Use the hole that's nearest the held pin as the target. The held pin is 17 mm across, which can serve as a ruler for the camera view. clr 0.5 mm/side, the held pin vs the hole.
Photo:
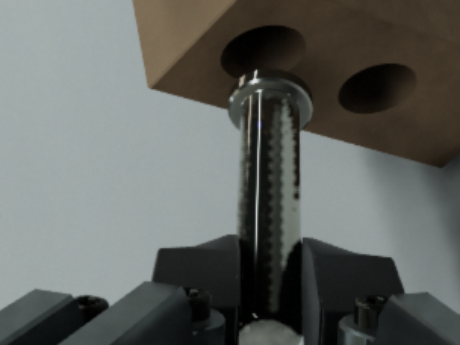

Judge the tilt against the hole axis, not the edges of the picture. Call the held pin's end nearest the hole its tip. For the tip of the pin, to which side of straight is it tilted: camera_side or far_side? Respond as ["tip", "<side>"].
["tip", "far_side"]
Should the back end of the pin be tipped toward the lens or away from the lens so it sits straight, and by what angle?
Away from the lens, 15°
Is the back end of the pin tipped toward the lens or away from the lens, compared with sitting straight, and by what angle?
Toward the lens, 15°
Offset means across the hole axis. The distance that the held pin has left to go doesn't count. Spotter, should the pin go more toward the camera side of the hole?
Yes
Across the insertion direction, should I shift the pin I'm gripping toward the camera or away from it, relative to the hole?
I should shift it toward the camera.
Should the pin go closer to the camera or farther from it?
Closer
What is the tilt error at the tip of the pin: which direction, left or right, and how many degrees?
Right, 10°
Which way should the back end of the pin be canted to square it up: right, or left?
It should be canted right.
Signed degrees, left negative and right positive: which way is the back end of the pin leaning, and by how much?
-10°
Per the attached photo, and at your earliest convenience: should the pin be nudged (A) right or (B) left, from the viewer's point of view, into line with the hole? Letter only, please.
A
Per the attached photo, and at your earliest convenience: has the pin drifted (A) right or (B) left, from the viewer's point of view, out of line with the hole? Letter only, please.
B
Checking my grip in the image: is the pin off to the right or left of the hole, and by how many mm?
Left, 1.0 mm
